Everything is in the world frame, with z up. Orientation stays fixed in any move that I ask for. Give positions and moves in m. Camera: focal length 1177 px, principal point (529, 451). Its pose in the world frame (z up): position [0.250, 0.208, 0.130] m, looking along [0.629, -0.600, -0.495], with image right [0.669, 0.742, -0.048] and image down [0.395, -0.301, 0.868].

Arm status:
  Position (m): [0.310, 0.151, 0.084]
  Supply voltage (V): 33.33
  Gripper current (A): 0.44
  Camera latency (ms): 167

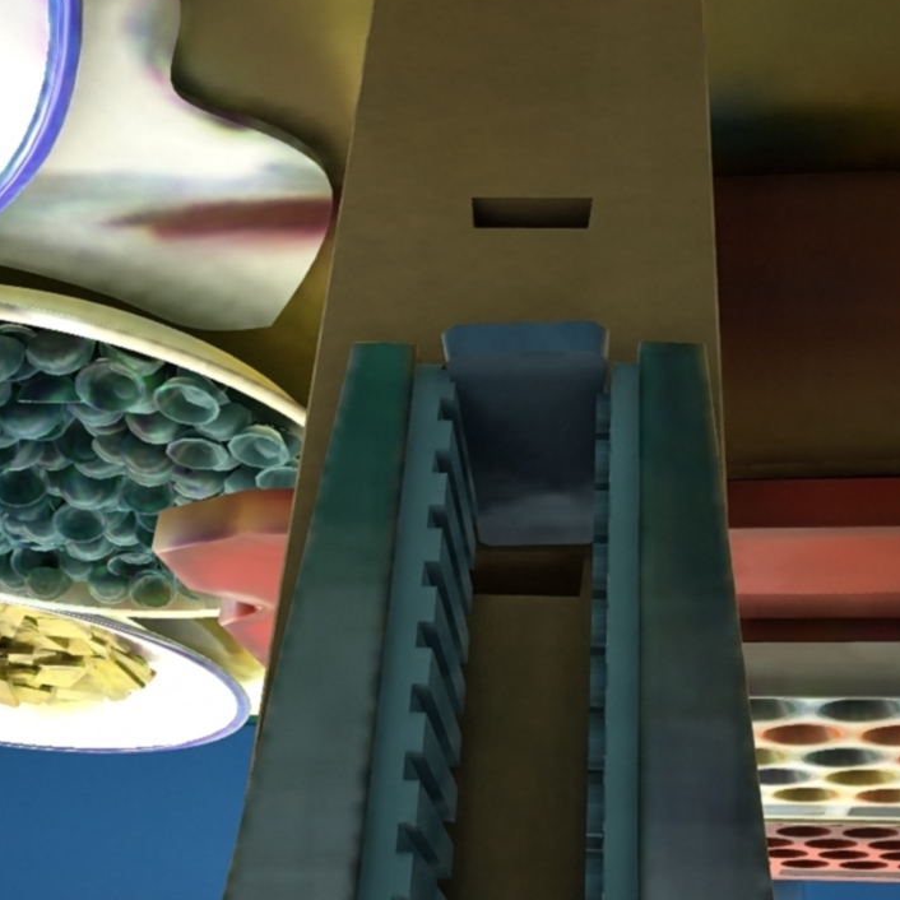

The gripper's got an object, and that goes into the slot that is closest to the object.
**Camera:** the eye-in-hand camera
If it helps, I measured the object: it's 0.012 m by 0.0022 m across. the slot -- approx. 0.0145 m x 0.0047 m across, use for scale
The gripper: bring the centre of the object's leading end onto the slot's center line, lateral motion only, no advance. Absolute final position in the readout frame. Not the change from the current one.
[0.308, 0.149, 0.086]
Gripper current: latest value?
0.44 A
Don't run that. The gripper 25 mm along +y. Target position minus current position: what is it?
[0.000, 0.025, 0.000]
